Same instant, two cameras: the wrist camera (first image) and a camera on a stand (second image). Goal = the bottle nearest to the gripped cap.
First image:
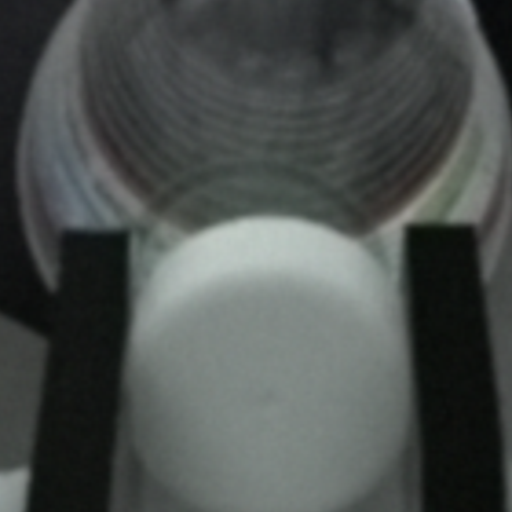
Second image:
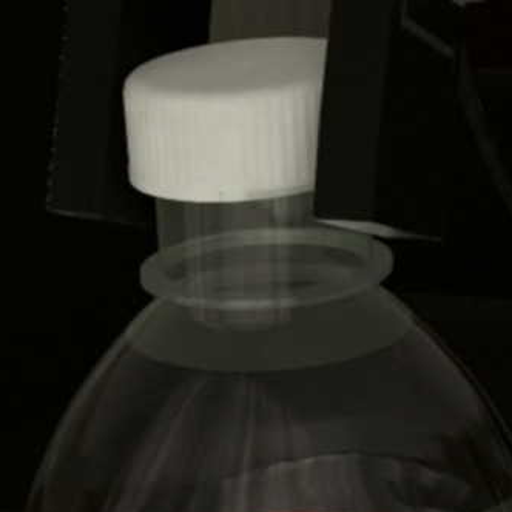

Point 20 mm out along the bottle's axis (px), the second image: (256, 81)
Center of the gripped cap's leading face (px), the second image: (252, 164)
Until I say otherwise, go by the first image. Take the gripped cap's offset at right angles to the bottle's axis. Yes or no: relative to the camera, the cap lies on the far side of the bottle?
Yes
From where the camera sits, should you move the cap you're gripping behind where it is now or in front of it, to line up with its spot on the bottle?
In front
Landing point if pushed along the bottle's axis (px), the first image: (272, 306)
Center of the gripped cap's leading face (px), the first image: (270, 352)
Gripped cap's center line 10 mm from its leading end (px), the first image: (269, 398)
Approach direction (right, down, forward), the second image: [0.09, 0.90, 0.42]
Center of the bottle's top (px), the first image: (253, 291)
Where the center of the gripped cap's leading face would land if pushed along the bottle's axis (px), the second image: (257, 254)
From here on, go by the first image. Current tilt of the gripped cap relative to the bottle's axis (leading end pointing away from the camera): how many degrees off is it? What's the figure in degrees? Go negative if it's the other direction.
2
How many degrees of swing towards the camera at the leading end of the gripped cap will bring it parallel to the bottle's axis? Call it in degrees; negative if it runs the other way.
2
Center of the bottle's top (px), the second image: (265, 259)
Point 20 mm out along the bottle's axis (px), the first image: (246, 384)
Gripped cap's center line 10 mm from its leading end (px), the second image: (245, 75)
